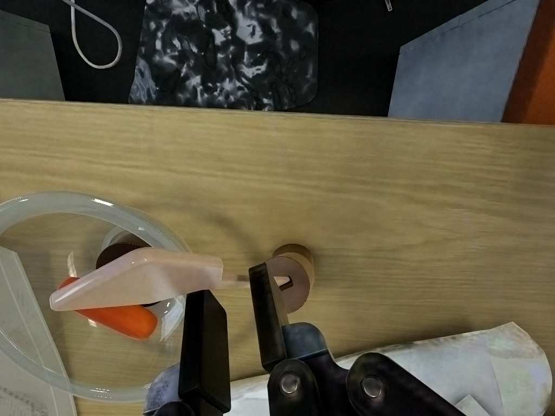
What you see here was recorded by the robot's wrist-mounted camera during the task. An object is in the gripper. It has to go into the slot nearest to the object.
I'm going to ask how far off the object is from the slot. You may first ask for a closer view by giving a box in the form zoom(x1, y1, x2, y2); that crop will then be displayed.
zoom(230, 240, 330, 340)
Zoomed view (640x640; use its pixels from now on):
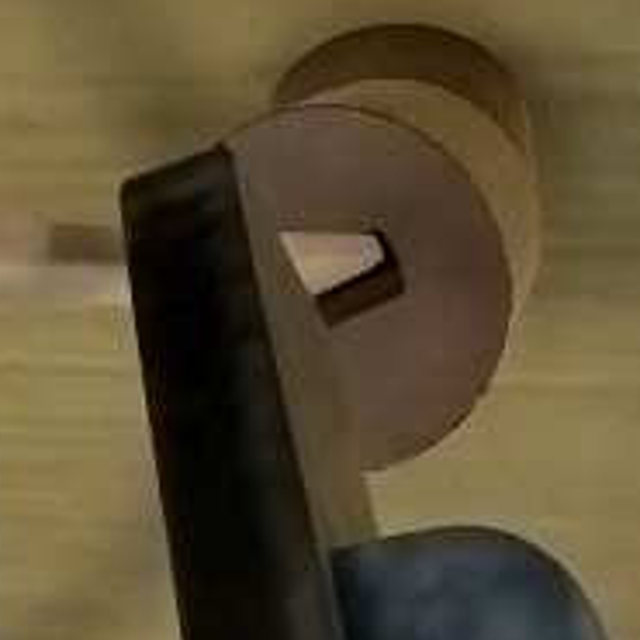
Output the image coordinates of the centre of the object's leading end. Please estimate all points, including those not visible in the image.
(335, 269)
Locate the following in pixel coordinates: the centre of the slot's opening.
(327, 288)
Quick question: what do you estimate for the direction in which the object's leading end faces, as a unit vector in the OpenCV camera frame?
[0.24, 0.25, 0.94]
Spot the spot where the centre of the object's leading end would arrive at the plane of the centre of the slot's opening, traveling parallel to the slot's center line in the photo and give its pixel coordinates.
(341, 264)
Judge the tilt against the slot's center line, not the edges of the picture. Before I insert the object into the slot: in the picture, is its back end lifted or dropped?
Lifted
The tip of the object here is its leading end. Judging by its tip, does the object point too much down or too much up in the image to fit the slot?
down
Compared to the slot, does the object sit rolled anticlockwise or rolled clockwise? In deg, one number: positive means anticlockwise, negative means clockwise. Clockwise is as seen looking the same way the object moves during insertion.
2
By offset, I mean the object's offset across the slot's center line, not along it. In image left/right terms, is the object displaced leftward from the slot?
No
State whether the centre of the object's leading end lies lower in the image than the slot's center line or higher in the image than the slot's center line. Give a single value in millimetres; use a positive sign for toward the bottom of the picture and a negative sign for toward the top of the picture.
-2.6
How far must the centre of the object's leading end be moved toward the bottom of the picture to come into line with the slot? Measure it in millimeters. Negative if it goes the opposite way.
2.6
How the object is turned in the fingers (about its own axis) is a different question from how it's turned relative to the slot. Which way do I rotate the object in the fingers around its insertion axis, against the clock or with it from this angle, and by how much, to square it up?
With the clock, 5°
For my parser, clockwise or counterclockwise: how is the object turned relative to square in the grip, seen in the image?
counterclockwise
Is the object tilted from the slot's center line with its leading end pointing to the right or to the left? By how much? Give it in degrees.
3 degrees right
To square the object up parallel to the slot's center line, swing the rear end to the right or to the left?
Right
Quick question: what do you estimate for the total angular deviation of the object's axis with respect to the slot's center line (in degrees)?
10
